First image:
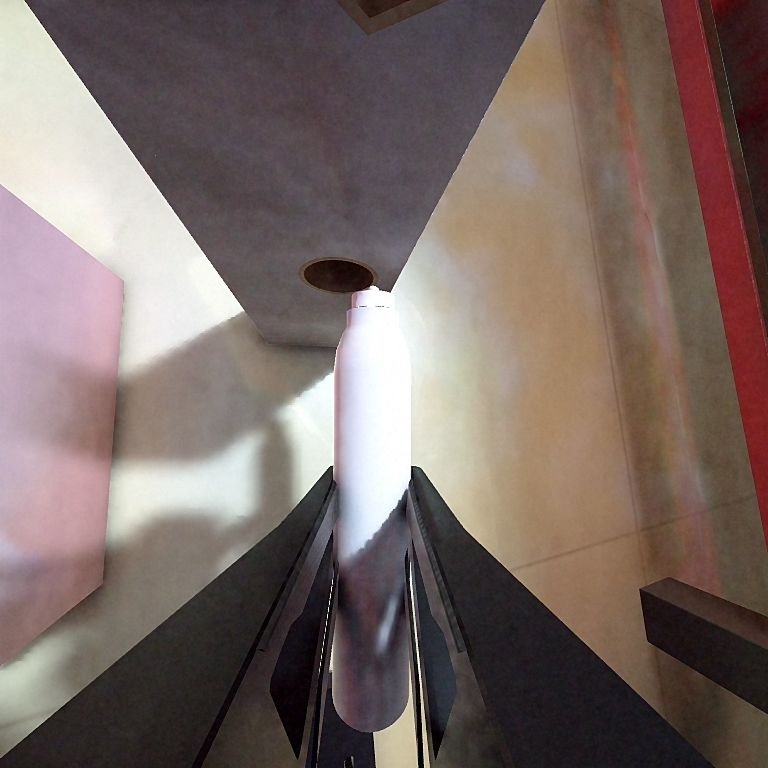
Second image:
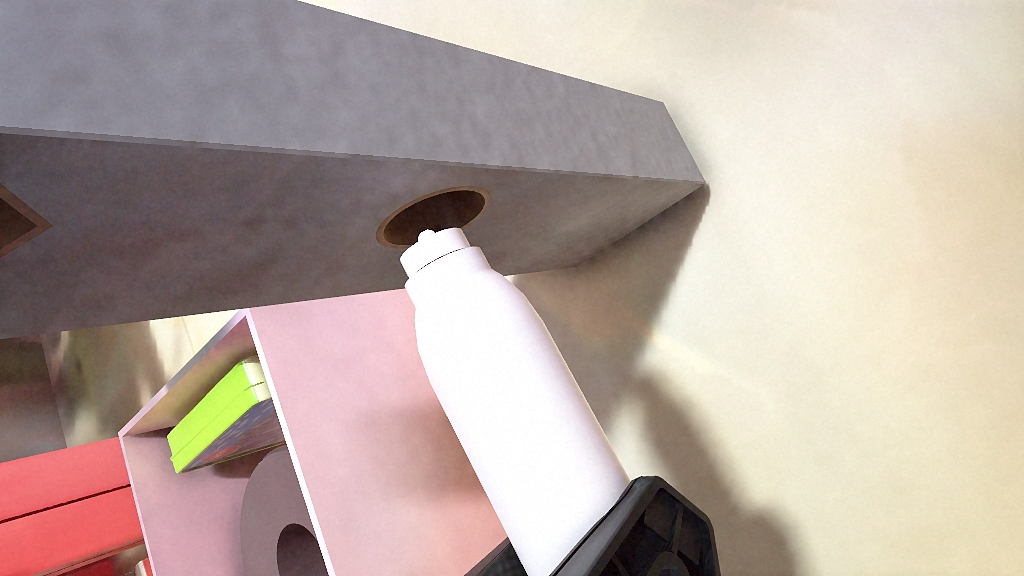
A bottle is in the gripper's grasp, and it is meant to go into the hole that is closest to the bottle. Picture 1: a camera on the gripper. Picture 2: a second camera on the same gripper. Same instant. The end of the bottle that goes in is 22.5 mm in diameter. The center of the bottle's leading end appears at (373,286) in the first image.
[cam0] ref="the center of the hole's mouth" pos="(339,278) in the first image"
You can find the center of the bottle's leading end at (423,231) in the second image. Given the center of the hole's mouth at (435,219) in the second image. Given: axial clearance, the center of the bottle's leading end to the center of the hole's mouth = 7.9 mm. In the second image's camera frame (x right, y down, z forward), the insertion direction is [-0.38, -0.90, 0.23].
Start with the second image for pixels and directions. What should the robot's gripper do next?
Tilt the bottle's tail end 6 deg to the left and 4 deg nearer to the camera, pivoting on its leading end. Move the bottle 3.0 mm to the right and 15.9 mm further from the camera. Then slide it straight in.
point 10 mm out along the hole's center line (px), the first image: (338,306)
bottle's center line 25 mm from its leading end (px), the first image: (372,369)
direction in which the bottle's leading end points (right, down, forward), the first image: [0.01, -1.00, -0.01]
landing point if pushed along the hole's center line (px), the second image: (409,194)
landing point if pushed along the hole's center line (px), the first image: (373,261)
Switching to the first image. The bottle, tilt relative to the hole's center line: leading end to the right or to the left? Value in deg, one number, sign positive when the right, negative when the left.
0
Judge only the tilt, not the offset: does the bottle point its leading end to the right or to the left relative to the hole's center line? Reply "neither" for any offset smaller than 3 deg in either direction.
neither
